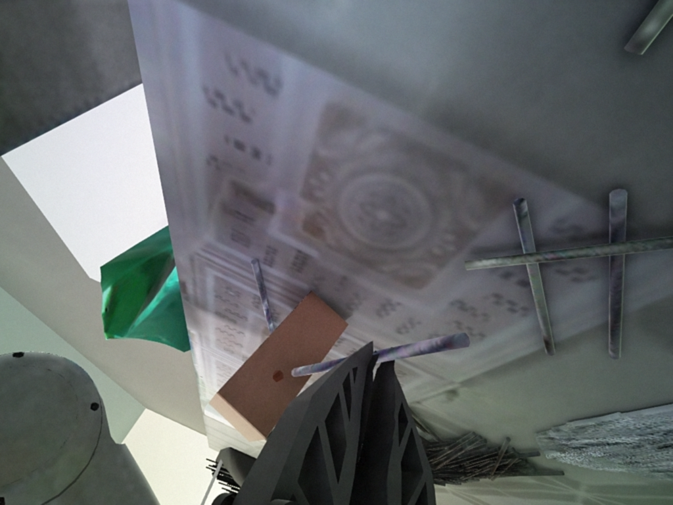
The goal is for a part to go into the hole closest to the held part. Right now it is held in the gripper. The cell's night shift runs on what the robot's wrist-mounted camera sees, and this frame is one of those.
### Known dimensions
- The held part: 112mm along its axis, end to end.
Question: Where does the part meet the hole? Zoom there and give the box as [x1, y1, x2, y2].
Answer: [230, 340, 330, 440]
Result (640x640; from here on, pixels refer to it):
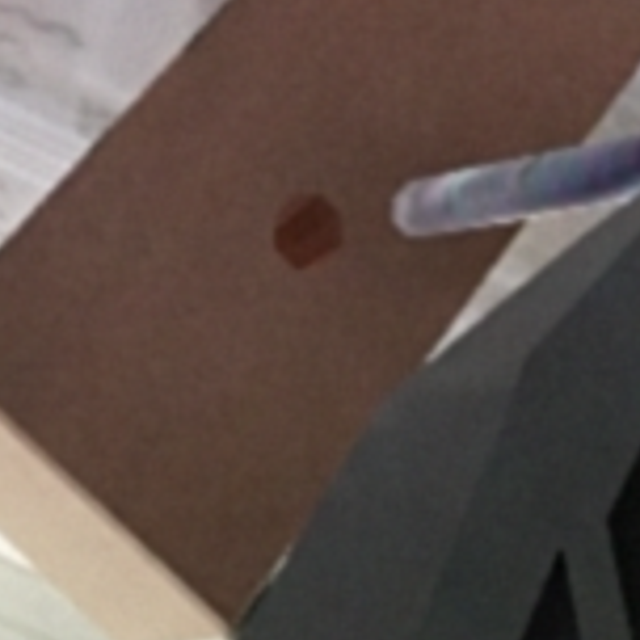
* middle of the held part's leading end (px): [415, 209]
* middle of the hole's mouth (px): [308, 231]
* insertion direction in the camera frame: [-0.41, 0.49, 0.77]
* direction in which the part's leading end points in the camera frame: [-0.57, 0.37, 0.73]
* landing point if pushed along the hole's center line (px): [347, 253]

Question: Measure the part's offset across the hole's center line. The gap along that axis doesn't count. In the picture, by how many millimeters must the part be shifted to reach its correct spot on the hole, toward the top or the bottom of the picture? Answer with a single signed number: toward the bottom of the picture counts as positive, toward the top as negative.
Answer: -2 mm

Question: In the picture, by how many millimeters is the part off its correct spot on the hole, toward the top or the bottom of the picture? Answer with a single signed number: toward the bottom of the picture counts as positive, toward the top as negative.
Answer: +2 mm

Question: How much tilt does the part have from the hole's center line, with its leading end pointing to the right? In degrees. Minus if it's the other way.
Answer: -10.6

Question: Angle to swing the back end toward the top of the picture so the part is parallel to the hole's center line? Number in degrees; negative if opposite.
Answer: 4.8

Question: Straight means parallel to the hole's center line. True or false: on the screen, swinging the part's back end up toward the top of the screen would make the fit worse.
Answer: False

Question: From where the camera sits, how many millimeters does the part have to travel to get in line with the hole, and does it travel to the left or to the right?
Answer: 4 mm, to the left

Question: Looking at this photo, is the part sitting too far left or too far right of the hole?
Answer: It's sitting too far right.
